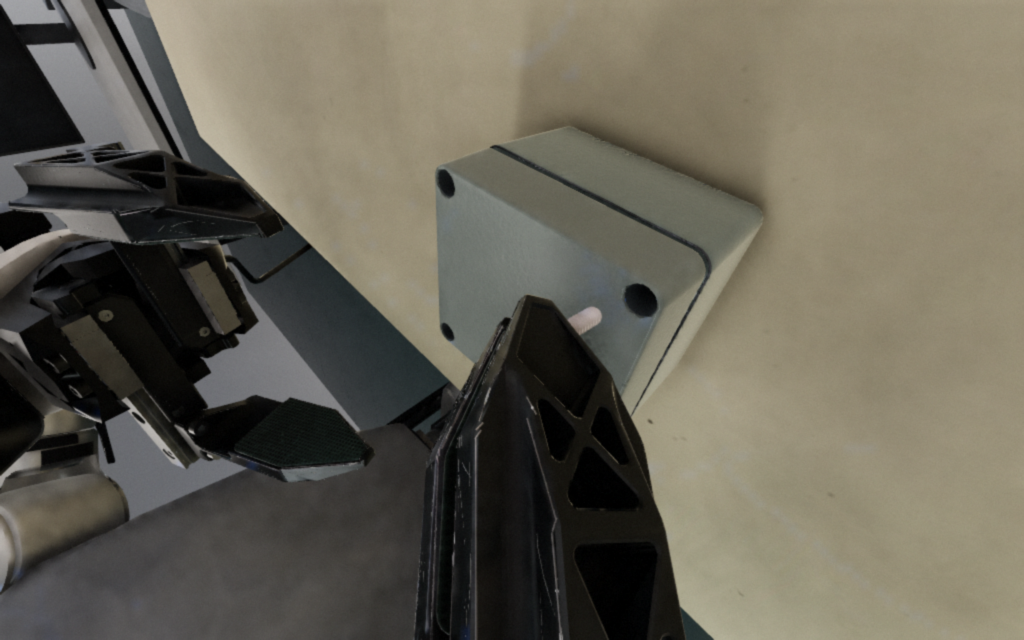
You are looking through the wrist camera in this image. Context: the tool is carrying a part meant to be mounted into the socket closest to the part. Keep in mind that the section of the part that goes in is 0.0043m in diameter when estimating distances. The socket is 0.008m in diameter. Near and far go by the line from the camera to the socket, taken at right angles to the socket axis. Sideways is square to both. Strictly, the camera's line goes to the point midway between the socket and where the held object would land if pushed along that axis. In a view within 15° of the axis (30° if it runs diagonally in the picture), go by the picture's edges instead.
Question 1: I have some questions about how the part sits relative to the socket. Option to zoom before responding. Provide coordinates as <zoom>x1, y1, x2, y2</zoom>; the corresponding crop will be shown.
<zoom>540, 240, 660, 360</zoom>
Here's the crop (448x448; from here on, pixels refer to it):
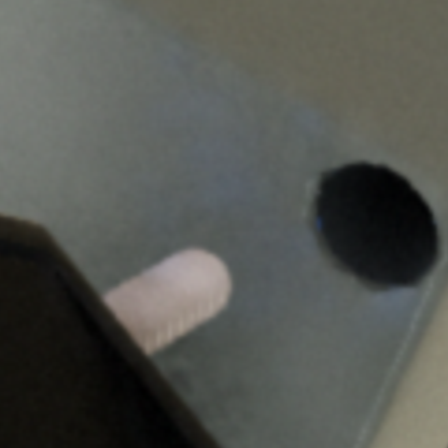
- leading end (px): (208, 276)
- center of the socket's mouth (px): (371, 228)
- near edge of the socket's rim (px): (416, 194)
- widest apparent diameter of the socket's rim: 140 px
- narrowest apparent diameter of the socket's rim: 107 px
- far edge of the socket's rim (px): (328, 259)
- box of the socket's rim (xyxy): [310, 165, 435, 289]
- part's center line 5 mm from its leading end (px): (152, 309)
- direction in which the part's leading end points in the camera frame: [0.74, -0.38, 0.55]
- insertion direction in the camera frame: [0.70, -0.45, 0.56]
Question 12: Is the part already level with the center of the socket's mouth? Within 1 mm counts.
no
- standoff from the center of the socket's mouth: 9.2 mm
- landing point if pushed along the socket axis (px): (294, 211)
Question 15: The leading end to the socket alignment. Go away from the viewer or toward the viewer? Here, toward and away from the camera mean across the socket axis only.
toward
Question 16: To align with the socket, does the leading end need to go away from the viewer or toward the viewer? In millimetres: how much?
toward, 3.7 mm
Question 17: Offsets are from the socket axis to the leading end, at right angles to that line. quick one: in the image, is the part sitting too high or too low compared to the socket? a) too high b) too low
a
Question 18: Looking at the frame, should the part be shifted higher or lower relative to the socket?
Lower
